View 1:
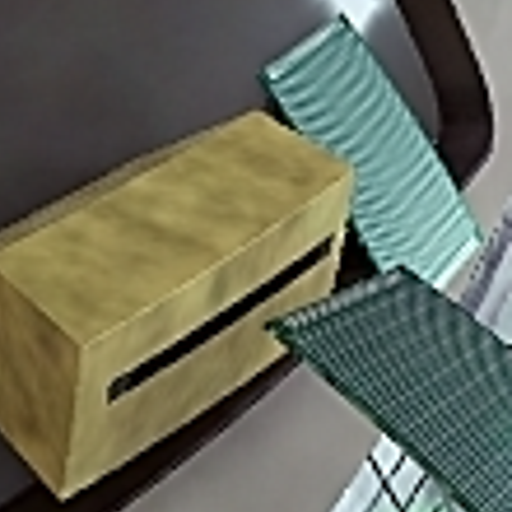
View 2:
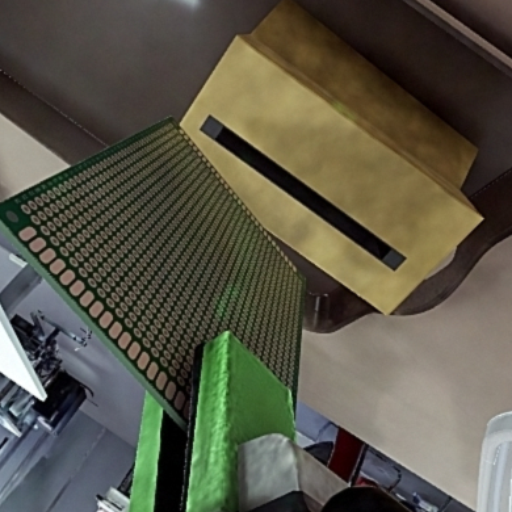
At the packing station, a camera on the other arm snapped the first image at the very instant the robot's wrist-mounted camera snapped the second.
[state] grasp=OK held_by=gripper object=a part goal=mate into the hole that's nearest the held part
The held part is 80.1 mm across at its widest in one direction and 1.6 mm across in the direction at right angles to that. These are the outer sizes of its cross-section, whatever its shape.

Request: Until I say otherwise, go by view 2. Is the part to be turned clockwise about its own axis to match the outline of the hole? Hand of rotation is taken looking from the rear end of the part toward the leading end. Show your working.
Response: Across its leading end, its midline runs from (170, 116) to (304, 280)
Matched to the hole, that would run from (152, 137) to (324, 262)
So it's rolled about 15° clockwise
Answer: no
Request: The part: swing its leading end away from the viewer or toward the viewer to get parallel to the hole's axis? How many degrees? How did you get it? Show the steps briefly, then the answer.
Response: If it were straight, the part would be seen about 18° from end-on
It's seen about 18° from end-on
Its rear end leans 18 - 18 = 0°
Answer: 0°
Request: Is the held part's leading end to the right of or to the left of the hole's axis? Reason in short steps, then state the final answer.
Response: Leading end at (239, 200), hole at (303, 194)
Gap along the axis ≈ 22.8 mm
Pushed straight in, it lands at (246, 185)
Its miss has a component of 57.2 px to the left
Scale that way ≈ 2.45 px/mm
Offset = 57.2 / 2.45 = 23.3 mm
Answer: left
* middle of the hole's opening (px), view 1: (233, 313)
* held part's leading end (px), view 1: (340, 293)
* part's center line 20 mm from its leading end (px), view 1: (392, 333)
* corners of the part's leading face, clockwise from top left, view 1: (264, 321), (402, 263), (400, 268), (262, 327)
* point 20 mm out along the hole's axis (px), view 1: (281, 353)
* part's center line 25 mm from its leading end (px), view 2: (228, 221)
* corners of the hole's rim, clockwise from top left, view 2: (223, 126), (392, 248), (381, 260), (214, 139)
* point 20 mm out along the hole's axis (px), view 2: (302, 208)
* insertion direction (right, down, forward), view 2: [0.19, -0.36, 0.91]
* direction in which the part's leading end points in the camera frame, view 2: [0.19, -0.35, 0.92]
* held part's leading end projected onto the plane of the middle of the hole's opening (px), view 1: (283, 250)
